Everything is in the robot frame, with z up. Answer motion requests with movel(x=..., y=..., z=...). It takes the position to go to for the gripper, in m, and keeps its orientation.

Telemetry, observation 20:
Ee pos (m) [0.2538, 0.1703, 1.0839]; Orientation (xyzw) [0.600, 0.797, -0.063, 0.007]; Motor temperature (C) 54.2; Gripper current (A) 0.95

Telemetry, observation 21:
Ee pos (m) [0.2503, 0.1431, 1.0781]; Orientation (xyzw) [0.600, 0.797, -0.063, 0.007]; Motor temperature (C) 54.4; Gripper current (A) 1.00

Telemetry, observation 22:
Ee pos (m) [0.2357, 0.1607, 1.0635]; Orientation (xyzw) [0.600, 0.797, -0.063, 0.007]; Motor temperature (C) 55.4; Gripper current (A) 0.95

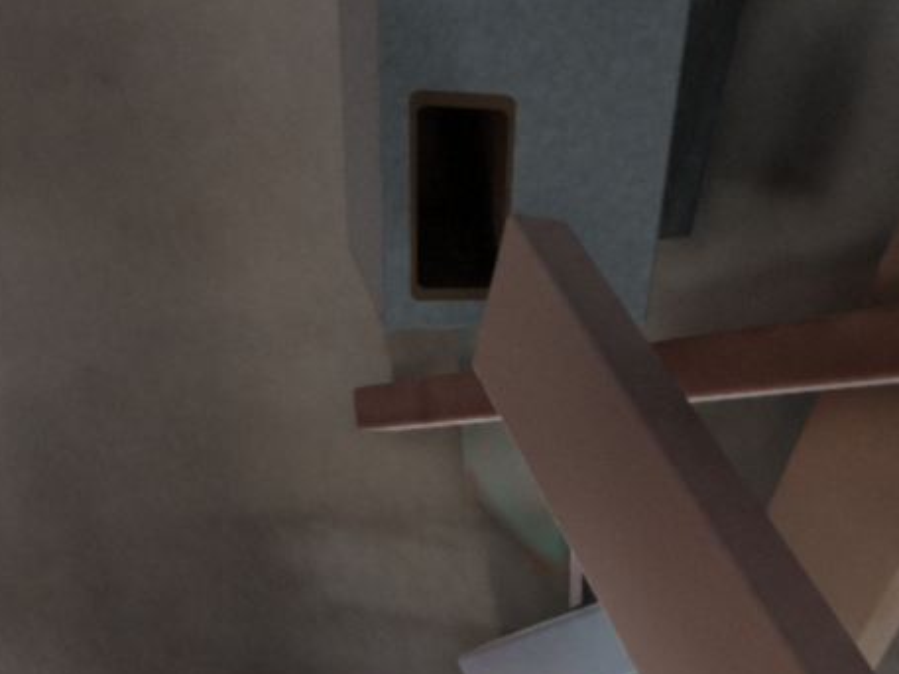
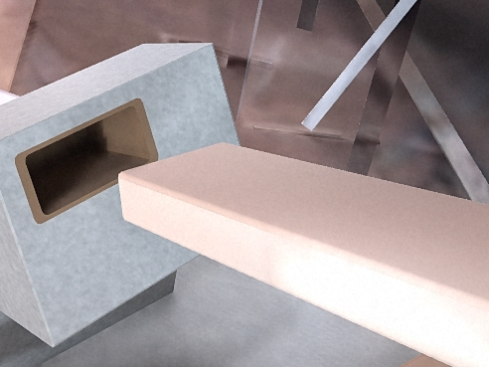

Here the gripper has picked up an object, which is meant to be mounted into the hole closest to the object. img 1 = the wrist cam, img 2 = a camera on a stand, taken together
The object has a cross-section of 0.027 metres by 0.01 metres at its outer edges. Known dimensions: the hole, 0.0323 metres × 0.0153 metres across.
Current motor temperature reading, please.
55.4 C
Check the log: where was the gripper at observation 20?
[0.2538, 0.1703, 1.0839]
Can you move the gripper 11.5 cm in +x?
movel(x=0.3507, y=0.1607, z=1.0635)
